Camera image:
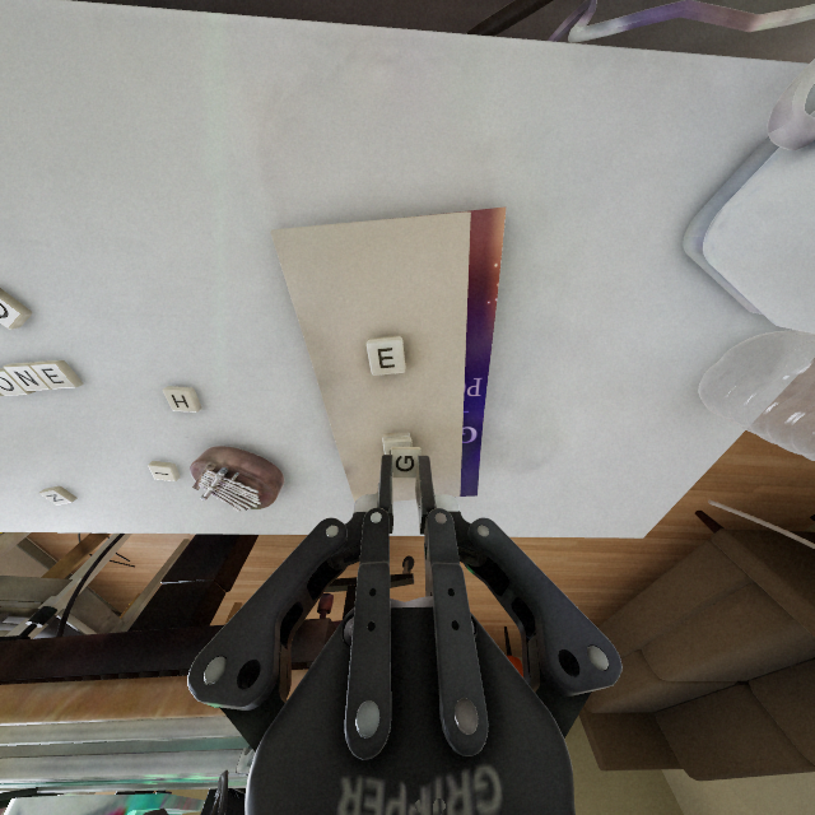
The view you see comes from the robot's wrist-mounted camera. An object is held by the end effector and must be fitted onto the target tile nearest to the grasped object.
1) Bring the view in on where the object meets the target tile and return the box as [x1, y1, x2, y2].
[340, 380, 470, 510]
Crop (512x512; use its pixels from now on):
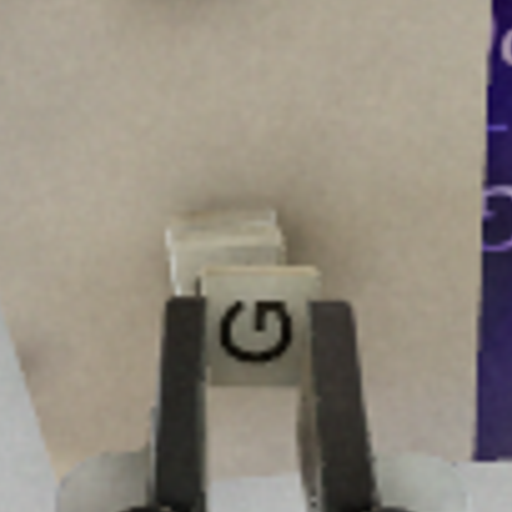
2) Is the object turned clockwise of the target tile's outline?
Yes.
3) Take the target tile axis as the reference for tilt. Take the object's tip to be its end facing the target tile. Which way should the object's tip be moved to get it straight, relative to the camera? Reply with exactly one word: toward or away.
toward
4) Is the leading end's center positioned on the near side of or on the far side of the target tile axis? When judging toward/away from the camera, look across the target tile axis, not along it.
near side
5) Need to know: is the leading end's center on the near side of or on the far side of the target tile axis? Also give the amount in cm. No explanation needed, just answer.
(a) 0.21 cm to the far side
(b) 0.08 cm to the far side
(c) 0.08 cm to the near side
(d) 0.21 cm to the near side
d
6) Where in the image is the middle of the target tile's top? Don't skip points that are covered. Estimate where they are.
(230, 290)
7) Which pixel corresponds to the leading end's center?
(257, 321)
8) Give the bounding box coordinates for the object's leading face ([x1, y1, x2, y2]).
[197, 263, 318, 379]
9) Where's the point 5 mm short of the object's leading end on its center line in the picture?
(258, 332)
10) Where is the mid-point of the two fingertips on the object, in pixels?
(258, 337)
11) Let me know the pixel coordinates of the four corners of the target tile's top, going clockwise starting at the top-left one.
(166, 251), (281, 242), (289, 327), (181, 334)
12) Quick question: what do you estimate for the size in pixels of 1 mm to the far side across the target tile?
4.3
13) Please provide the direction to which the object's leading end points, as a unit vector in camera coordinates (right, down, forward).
[-0.05, -0.12, 0.99]
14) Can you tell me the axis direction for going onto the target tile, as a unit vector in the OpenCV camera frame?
[-0.02, -0.53, 0.85]
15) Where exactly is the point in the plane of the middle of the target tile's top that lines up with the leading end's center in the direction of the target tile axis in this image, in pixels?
(257, 281)
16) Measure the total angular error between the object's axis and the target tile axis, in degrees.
25 degrees
